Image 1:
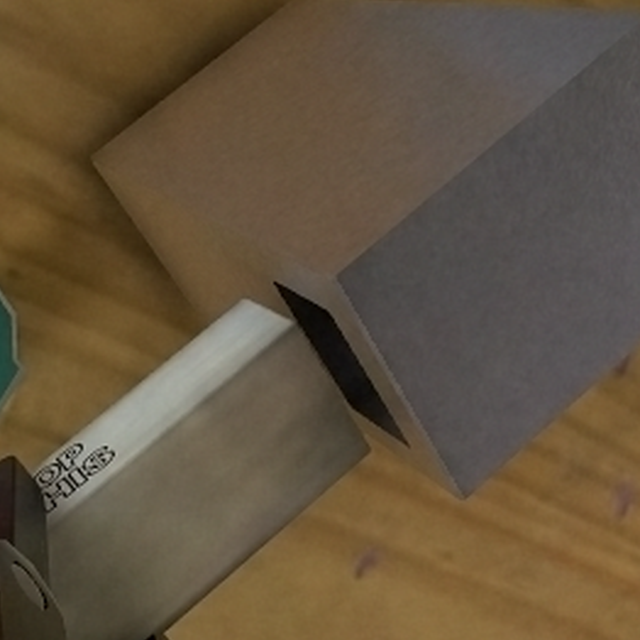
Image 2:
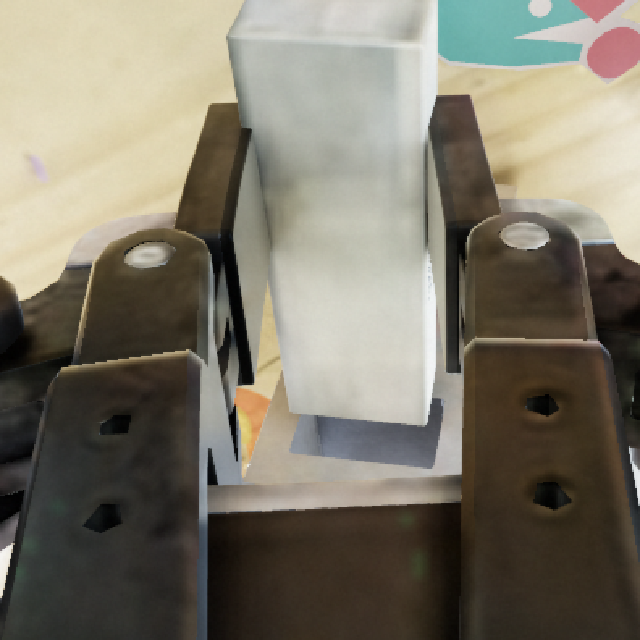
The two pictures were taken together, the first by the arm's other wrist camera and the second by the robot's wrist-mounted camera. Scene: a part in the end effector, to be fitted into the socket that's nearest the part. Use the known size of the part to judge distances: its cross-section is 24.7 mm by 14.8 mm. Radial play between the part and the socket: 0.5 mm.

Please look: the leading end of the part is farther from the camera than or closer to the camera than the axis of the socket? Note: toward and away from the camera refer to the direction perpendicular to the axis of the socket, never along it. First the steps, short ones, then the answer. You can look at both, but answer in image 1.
Image 1: leading end at (309, 373), socket at (341, 364)
Image 2: leading end at (364, 388), socket at (368, 425)
Let g be the gap along the axis, d the offset away from image 1's camera, and s the offset downward in image 1
s ≈ -1.9 mm
In image 1 it looks 4.3 mm out along the axis: 0.98 g + 0.22 d = 4.3
In image 2 it looks 6.7 mm out along the axis: 0.63 g + 0.73 d - 0.25 s = 6.7
Solving: g = 3.1 mm, d = 5.9 mm
Final answer: Farther
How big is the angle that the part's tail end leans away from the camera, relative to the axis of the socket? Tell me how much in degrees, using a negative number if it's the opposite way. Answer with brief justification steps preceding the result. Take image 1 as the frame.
If it were straight, the part would be seen about 79° from end-on
It's seen about 76° from end-on
Its tail end leans 79 - 76 = 3° closer to the camera, so its leading end points farther from the camera
Final answer: -3
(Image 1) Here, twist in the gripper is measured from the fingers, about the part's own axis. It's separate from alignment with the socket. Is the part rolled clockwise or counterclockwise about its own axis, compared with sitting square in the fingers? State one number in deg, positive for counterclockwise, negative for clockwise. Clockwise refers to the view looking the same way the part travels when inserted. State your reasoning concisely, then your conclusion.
Across its leading end, its midline runs from (269, 307) to (346, 434)
Square in the fingers, that would run from (261, 304) to (354, 438)
So it's rolled about 11° clockwise
Final answer: -11
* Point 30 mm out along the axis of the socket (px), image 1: (172, 508)
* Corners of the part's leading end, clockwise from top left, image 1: (244, 295), (295, 320), (374, 451), (321, 418)
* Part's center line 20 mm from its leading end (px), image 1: (201, 464)
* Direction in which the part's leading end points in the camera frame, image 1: [0.76, -0.63, 0.18]
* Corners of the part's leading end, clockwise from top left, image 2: (306, 351), (436, 363), (426, 427), (289, 414)
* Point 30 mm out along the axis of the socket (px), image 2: (356, 304)
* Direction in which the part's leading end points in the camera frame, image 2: [0.01, 0.71, 0.71]
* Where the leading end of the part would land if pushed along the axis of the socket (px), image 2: (365, 399)
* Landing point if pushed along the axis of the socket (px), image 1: (325, 359)
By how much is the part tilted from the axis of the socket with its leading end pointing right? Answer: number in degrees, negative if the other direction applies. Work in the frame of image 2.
-1
